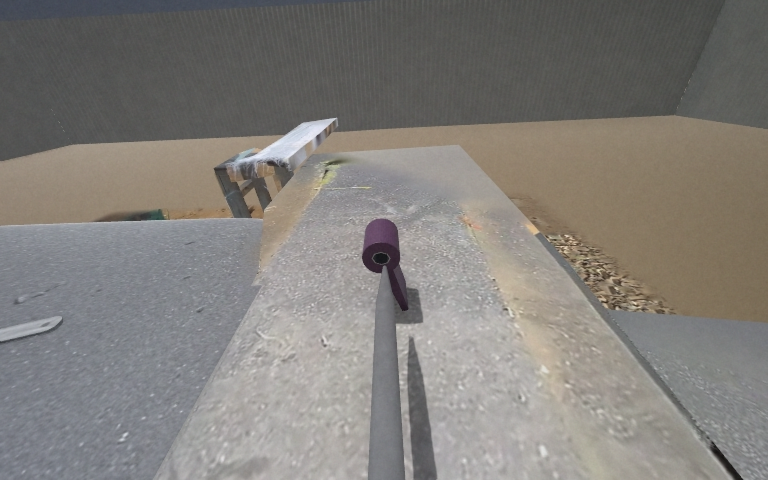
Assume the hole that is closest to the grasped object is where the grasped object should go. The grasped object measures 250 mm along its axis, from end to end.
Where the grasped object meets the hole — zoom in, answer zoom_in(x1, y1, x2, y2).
zoom_in(320, 230, 420, 330)
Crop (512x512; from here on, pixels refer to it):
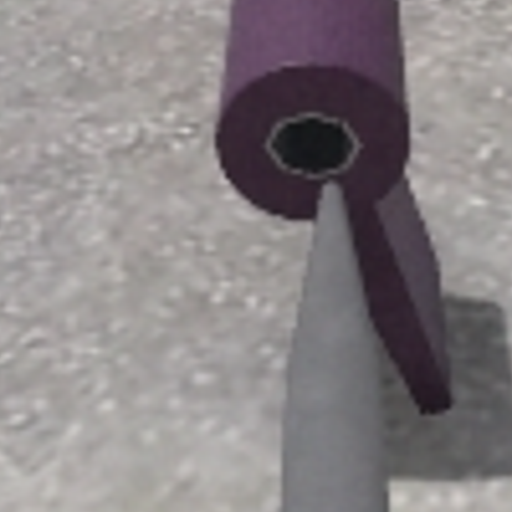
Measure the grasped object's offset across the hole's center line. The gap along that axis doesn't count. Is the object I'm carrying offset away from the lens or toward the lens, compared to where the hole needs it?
It's offset toward the lens.
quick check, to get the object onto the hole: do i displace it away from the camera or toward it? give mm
away from the camera, 1.8 mm
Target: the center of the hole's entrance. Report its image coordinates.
[313, 145]
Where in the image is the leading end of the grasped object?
[331, 190]
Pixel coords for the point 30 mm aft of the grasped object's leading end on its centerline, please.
[332, 410]
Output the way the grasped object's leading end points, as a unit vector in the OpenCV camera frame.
[0.00, -0.52, 0.86]
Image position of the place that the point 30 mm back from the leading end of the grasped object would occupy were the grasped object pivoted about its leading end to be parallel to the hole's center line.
[332, 408]
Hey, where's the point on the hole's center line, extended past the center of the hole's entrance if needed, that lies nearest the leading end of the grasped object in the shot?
[312, 204]
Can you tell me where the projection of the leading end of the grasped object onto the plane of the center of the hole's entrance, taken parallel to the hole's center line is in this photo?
[331, 132]
